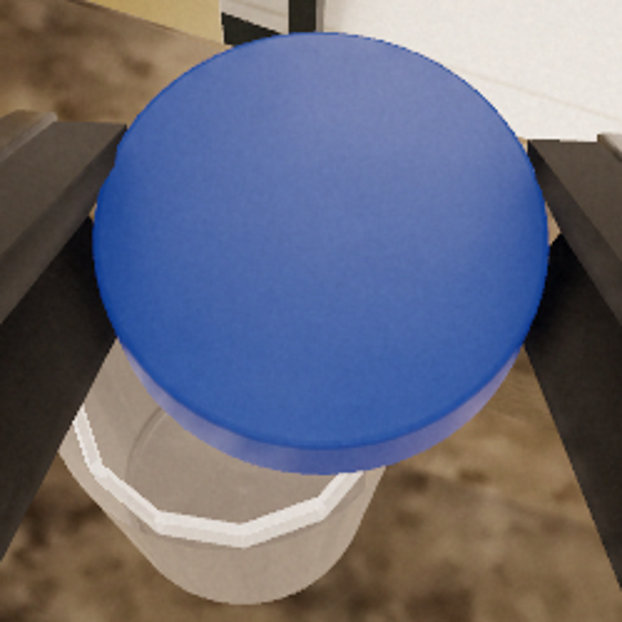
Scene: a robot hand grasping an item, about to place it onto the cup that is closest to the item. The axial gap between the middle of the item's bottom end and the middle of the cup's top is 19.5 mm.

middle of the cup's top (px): [229, 373]
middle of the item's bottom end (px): [322, 267]
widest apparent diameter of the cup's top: 326 px
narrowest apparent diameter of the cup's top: 301 px
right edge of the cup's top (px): [392, 367]
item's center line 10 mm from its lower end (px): [323, 227]
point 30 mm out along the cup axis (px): [214, 269]
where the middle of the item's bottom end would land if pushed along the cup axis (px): [319, 334]
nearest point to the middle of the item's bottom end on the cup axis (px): [220, 311]
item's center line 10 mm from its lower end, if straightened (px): [325, 225]
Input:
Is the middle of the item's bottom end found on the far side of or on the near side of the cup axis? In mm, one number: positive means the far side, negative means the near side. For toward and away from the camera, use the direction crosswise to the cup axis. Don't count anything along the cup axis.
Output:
5
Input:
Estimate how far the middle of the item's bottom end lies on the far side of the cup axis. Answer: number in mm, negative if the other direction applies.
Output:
5
